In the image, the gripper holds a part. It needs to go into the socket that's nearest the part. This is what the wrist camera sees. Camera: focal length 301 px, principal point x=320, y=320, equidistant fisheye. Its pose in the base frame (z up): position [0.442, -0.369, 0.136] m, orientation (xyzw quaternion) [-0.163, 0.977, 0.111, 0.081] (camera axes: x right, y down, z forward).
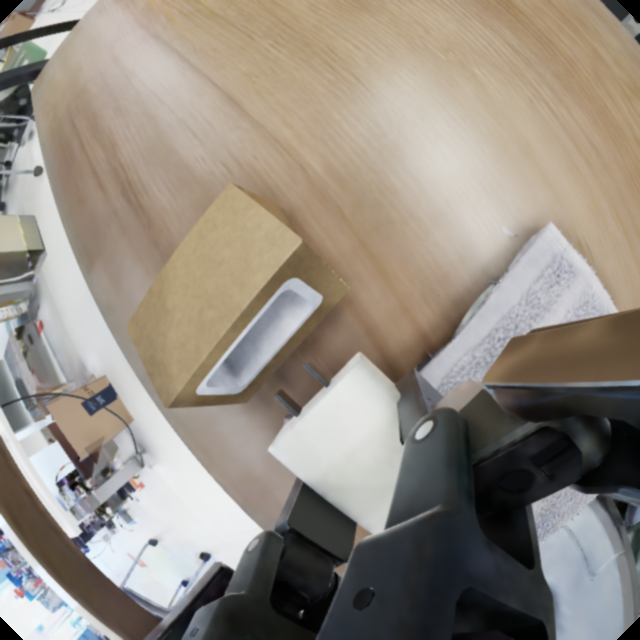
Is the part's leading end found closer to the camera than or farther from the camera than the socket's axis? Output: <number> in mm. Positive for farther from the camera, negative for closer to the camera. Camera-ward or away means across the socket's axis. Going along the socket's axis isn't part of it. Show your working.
Leading end at x=291, y=377, socket at x=260, y=344
Gap along the axis ≈ 13.7 mm
Pushed straight in, it lands at x=264, y=345
Its miss has a component of 2.5 px farther from the camera
Scale that way ≈ 1.49 px/mm
Offset = 2.5 / 1.49 = 1.7 mm
So: 1.7
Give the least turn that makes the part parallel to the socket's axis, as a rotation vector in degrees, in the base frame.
[8, 17, 4]
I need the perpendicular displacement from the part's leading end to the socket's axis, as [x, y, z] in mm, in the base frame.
[0.5, -0.5, 1.6]
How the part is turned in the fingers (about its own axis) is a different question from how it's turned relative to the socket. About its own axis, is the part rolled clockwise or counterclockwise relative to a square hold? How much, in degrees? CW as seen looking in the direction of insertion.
9° clockwise
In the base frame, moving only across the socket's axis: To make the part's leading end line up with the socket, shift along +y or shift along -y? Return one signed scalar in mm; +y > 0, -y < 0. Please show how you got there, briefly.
Move right ≈ -0.7 mm, along [-0.46, -0.76, -0.46]
Move farther from the camera ≈ -1.7 mm, along [-0.14, 0.57, -0.81]
y: -0.7 × -0.76 + -1.7 × 0.57 = -0.4 mm
So: -0.4
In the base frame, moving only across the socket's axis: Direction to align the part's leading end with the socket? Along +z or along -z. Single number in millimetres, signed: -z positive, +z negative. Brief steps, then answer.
Move right ≈ -0.7 mm, along [-0.46, -0.76, -0.46]
Move farther from the camera ≈ -1.7 mm, along [-0.14, 0.57, -0.81]
z: -0.7 × -0.46 + -1.7 × -0.81 = 1.7 mm
So: -1.7
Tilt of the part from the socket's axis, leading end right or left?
Left
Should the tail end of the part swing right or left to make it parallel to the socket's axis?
Left
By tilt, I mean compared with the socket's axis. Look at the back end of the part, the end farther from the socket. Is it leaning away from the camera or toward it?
Away
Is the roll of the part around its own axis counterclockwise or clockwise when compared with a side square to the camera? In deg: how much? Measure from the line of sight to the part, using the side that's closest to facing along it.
17° counterclockwise
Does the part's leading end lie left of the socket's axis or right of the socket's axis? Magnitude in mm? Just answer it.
0.7 mm right
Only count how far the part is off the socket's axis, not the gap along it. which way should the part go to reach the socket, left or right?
left
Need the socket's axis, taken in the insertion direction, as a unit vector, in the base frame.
[0.87, -0.31, -0.37]
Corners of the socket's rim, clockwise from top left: x=286, y=286, x=316, y=304, x=243, y=387, x=202, y=387
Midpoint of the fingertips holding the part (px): x=378, y=436
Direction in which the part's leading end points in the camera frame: [-0.72, -0.69, 0.07]
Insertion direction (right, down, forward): [-0.65, -0.65, 0.39]
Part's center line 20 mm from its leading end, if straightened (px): x=337, y=429
